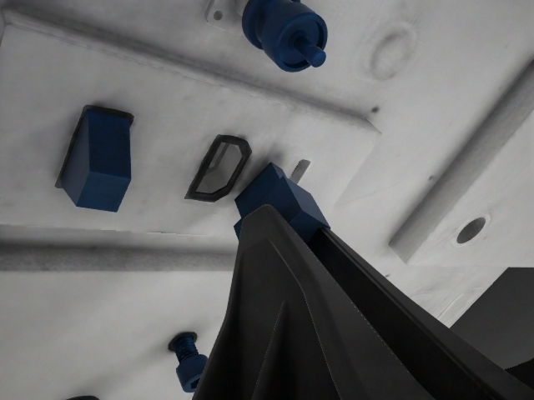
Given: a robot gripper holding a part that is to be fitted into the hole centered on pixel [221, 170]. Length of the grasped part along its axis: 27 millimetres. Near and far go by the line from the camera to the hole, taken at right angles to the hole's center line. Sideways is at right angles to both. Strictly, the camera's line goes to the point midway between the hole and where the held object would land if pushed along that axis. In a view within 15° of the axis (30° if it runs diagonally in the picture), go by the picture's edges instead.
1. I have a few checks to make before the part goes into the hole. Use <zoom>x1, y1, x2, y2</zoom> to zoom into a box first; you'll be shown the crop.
<zoom>170, 60, 350, 240</zoom>
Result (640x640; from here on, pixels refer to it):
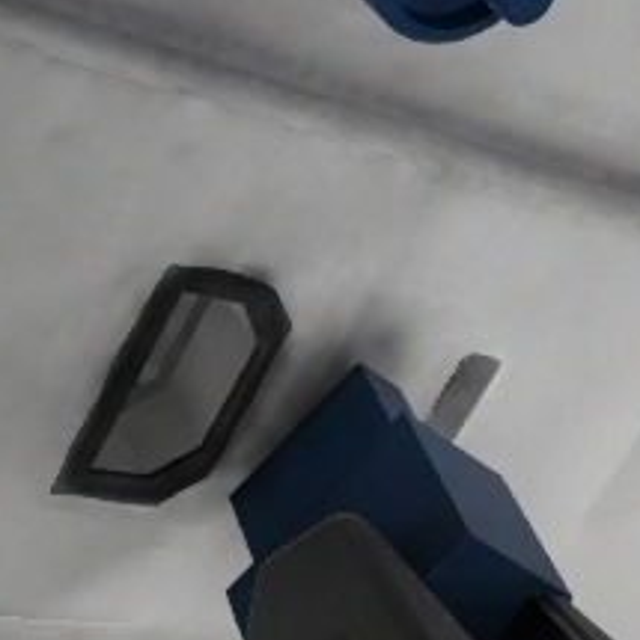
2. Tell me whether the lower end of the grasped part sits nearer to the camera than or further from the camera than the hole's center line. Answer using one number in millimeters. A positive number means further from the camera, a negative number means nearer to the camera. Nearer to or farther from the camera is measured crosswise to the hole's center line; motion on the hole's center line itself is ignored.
11.6
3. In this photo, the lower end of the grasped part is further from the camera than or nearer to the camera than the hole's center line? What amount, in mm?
11.6 mm further
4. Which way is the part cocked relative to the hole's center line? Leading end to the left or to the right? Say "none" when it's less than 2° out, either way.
Right
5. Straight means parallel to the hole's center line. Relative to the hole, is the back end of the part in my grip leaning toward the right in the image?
No
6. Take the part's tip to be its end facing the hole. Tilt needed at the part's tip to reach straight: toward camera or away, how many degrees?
Toward, 9.8°
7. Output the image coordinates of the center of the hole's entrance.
(183, 391)
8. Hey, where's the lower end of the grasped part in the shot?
(325, 450)
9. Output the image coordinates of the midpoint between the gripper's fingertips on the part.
(382, 553)
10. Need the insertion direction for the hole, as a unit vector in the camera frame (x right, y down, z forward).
[-0.45, -0.63, 0.63]
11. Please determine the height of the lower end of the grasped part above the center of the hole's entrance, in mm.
3.8
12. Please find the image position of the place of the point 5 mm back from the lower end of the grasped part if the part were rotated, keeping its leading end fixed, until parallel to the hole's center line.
(352, 487)
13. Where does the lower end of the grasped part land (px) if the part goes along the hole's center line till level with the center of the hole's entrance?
(305, 423)
